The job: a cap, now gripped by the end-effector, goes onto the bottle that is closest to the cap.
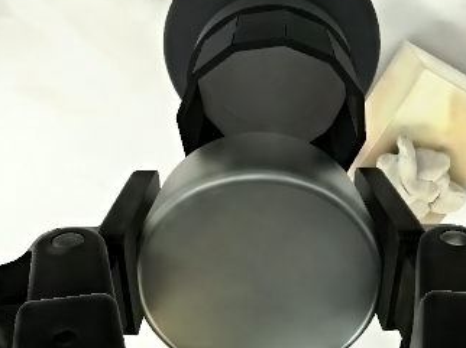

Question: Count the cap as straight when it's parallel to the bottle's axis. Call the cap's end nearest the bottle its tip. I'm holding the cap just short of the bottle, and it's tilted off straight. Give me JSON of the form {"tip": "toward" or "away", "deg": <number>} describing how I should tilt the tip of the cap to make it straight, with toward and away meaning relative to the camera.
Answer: {"tip": "toward", "deg": 14.2}
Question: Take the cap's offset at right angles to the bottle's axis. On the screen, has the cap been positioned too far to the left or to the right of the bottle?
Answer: It has been positioned too far to the left.
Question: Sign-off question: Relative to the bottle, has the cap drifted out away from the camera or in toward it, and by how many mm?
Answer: Out away from the camera, 22.0 mm
